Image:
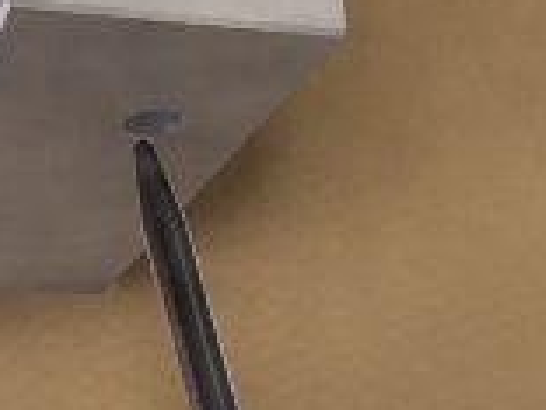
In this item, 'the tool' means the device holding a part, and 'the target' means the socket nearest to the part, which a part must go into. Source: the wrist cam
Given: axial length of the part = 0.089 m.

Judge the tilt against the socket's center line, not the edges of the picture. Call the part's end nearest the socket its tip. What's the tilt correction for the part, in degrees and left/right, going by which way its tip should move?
9.9° right
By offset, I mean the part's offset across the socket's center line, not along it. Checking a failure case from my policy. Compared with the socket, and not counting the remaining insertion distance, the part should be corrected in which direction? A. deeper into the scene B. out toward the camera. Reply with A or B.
B
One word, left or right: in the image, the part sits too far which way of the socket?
left
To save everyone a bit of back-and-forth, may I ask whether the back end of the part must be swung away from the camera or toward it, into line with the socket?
Toward
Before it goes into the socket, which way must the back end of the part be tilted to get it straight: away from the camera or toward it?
The back end must be tilted 4.7° toward the camera.
